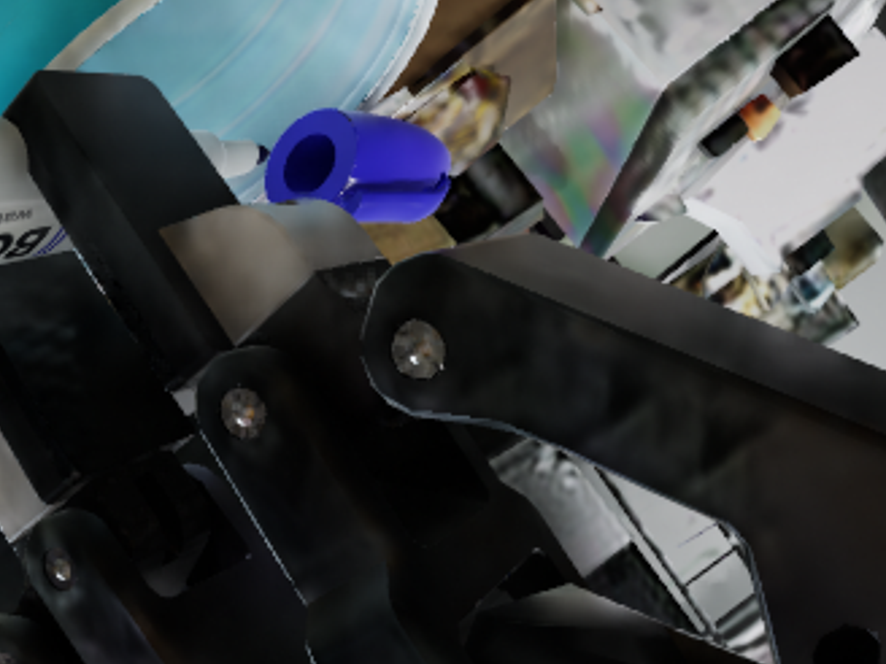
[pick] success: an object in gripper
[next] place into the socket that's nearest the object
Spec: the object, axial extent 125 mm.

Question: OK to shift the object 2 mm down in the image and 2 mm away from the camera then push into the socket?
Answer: No. Swing the object's rear end 5° up in the image and 4° away from the camera, pivoting on its leading end. Then make that move, and guide it straight in.
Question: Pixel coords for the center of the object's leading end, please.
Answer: (268, 153)
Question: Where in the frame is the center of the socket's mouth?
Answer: (309, 164)
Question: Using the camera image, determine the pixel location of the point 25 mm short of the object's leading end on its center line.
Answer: (185, 165)
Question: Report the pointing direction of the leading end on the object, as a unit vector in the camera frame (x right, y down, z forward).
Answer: [0.53, -0.08, 0.84]
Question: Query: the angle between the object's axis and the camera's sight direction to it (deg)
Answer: 29°
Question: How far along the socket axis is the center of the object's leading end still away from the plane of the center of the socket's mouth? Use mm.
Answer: 16 mm
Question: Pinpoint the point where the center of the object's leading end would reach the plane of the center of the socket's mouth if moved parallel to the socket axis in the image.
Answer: (318, 155)
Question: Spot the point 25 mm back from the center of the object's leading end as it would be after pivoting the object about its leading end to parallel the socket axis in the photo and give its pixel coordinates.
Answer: (175, 150)
